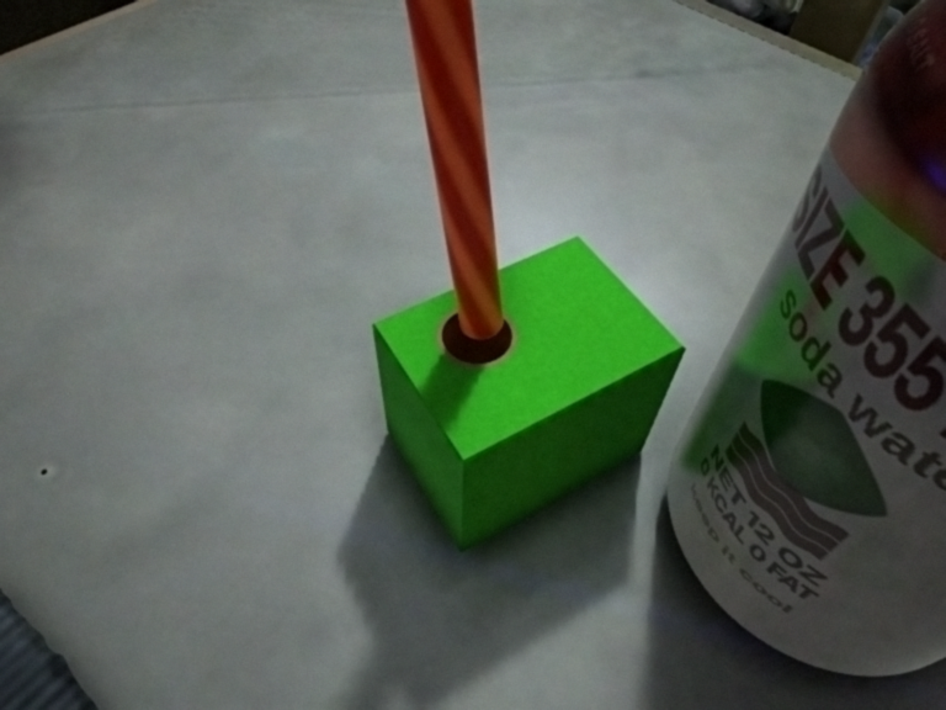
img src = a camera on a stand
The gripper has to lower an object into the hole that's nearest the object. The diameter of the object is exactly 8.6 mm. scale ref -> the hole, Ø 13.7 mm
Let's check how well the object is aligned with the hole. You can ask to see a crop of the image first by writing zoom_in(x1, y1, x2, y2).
zoom_in(390, 200, 590, 400)
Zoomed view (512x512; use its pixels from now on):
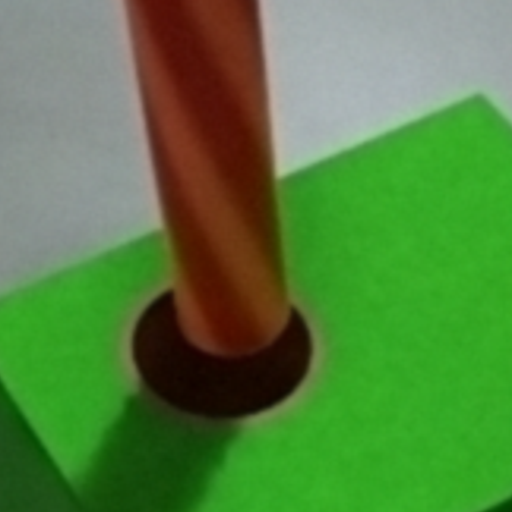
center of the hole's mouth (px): (222, 345)
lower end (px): (234, 316)
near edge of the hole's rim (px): (218, 418)
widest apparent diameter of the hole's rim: 180 px
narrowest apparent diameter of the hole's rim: 140 px
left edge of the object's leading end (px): (178, 318)
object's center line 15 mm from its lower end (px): (215, 174)
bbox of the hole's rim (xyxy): [131, 277, 311, 418]
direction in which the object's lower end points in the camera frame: [0.10, 0.64, 0.76]
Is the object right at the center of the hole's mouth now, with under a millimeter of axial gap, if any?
yes
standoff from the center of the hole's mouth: 0.9 mm
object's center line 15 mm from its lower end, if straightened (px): (241, 182)
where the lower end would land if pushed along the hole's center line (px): (233, 324)
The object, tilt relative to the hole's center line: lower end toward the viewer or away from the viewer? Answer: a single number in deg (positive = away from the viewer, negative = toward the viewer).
-3
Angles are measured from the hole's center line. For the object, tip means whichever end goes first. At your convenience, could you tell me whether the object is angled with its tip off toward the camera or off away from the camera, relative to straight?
Toward
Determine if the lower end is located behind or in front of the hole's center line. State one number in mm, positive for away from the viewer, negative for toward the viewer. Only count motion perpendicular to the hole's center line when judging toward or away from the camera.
+2.2
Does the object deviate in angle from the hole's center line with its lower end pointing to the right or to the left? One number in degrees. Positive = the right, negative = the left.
+7
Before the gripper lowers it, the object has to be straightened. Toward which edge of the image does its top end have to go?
Right
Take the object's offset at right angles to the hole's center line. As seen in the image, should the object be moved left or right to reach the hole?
Left
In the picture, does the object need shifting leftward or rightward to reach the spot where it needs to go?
It needs shifting leftward.
